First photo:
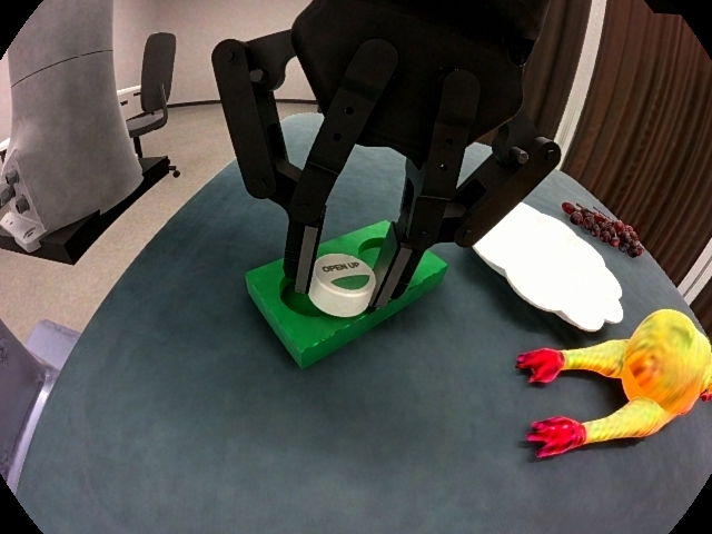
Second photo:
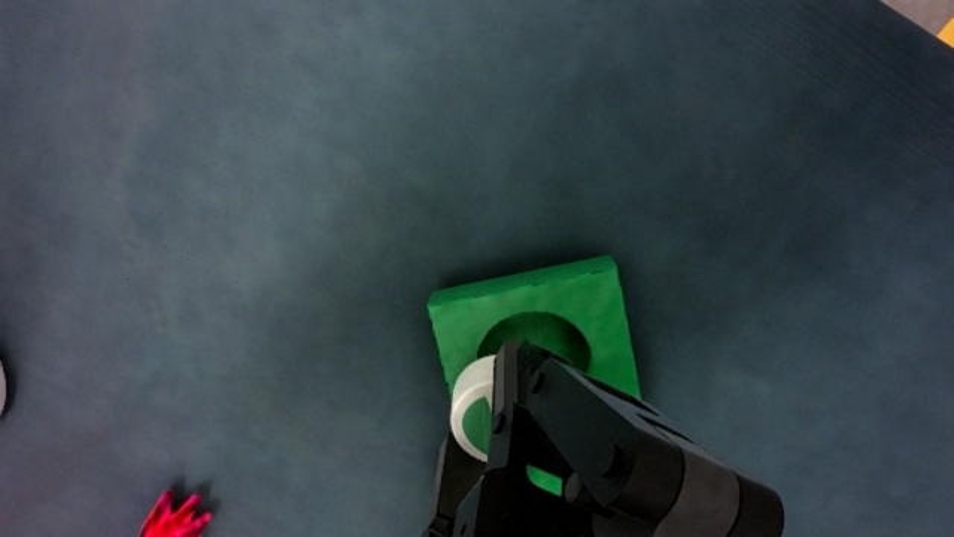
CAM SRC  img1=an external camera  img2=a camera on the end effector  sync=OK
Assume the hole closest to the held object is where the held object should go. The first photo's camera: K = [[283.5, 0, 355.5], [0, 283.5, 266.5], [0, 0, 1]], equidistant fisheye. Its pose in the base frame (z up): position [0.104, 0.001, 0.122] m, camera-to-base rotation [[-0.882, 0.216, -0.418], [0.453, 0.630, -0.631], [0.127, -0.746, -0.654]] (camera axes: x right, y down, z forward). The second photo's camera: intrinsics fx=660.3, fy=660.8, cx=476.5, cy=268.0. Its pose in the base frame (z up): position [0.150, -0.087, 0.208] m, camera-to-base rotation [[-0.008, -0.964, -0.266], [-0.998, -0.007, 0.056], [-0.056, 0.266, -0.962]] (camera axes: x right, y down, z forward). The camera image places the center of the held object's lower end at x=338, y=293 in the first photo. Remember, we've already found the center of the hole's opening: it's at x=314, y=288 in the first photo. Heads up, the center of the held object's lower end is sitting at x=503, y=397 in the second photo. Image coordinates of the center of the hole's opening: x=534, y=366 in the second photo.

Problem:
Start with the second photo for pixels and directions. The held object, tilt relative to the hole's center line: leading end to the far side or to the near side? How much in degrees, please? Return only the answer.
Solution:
near side, 8°
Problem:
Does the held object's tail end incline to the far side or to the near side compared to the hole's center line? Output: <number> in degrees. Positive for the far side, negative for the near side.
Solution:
+8
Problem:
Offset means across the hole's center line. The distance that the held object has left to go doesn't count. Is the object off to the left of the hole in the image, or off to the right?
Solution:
It's off to the left.
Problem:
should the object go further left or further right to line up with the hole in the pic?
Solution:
further right
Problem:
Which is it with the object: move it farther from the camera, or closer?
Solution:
Move it closer to the camera, 9.2 mm.
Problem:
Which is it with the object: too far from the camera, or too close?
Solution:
Too far from the camera, 9.2 mm.
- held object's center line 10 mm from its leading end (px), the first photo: x=343, y=278
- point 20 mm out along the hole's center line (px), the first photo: x=315, y=259
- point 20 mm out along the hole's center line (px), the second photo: x=536, y=395
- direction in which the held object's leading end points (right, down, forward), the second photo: [0.06, -0.41, 0.91]
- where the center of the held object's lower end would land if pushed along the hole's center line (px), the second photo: x=503, y=393
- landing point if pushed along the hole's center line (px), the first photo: x=338, y=297
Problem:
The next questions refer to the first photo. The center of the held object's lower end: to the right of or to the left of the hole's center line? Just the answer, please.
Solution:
right
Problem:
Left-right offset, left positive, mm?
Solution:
-12.6 mm
